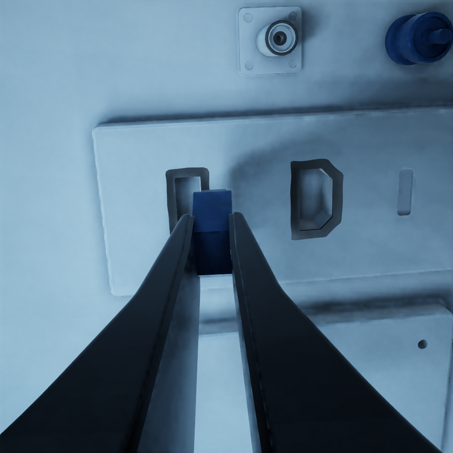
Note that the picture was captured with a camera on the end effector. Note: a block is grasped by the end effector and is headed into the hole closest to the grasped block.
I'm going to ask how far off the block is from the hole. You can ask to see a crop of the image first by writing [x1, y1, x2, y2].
[140, 170, 300, 330]
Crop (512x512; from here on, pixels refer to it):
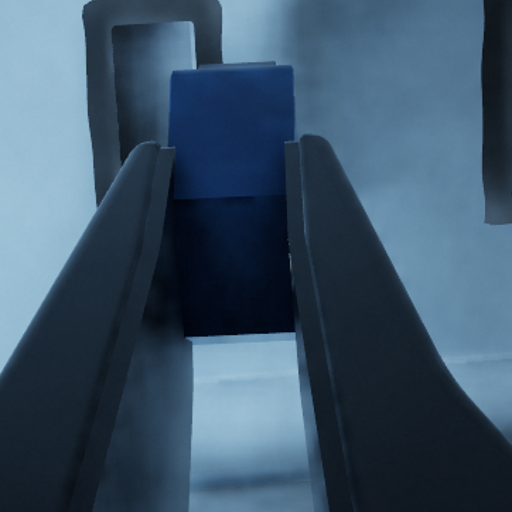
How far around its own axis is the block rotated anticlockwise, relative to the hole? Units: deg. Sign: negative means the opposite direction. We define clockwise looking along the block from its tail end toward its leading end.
0
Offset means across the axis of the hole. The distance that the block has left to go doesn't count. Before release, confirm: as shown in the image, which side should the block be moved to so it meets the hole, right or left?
Left
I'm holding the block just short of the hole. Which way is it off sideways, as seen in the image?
Right.
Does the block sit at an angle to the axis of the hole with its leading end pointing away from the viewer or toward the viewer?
away
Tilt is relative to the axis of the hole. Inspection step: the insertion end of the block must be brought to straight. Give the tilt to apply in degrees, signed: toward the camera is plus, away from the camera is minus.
4°
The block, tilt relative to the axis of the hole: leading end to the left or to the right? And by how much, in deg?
right, 5°
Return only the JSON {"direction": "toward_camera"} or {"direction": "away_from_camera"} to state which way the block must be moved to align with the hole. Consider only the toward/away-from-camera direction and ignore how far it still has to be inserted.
{"direction": "toward_camera"}
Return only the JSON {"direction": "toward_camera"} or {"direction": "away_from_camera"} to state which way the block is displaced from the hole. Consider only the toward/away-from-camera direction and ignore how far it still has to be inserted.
{"direction": "away_from_camera"}
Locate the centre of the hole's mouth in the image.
(159, 128)
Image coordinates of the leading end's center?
(243, 172)
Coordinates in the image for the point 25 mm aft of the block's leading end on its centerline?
(235, 259)
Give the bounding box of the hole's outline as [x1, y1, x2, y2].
[109, 19, 206, 234]
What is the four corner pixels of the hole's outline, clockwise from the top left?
(109, 24), (195, 19), (206, 228), (124, 234)
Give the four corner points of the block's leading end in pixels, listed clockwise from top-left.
(198, 64), (275, 61), (286, 276), (211, 280)
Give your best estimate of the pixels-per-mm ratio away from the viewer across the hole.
10.8
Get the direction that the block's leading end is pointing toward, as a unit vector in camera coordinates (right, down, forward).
[0.00, -0.24, 0.97]
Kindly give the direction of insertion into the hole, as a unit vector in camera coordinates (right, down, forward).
[-0.10, -0.29, 0.95]
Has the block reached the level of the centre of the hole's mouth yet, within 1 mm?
no
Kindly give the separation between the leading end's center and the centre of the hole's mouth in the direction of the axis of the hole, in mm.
12.6 mm
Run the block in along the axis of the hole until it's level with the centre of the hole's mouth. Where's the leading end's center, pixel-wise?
(231, 132)
